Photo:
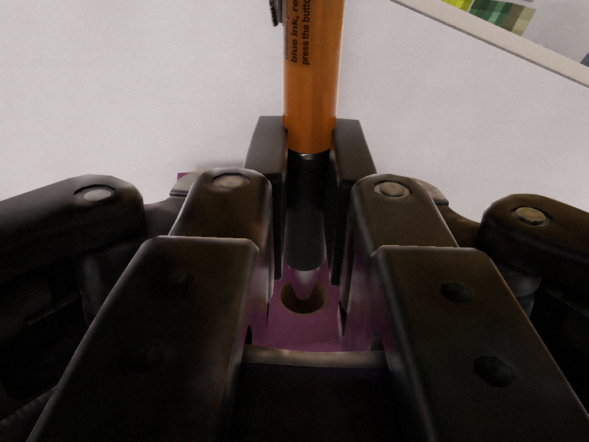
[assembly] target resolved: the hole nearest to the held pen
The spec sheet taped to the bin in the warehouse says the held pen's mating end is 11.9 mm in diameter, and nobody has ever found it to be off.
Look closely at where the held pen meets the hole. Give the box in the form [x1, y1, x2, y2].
[180, 150, 400, 370]
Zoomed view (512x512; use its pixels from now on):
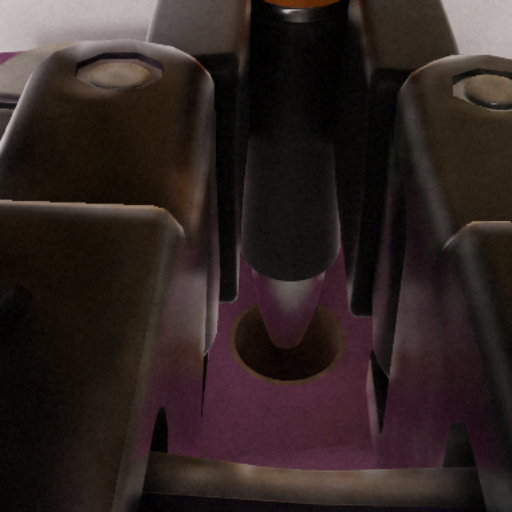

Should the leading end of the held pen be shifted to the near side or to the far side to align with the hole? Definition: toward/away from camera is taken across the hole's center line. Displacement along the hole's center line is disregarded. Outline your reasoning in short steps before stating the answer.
Leading end at (286, 339), hole at (287, 338)
Gap along the axis ≈ 4.3 mm
Pushed straight in, it lands at (285, 360)
Its miss has a component of 22.1 px to the near side
Scale that way ≈ 5.84 px/mm
Offset = 22.1 / 5.84 = 3.8 mm
Final answer: Far side

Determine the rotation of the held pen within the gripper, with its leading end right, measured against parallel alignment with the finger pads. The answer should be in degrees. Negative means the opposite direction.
1
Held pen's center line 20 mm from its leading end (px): (290, 227)
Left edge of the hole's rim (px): (234, 336)
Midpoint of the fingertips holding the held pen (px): (296, 14)
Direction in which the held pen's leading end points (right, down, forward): [-0.01, 0.76, 0.65]
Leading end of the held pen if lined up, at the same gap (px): (287, 317)
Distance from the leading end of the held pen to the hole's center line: 3.8 mm
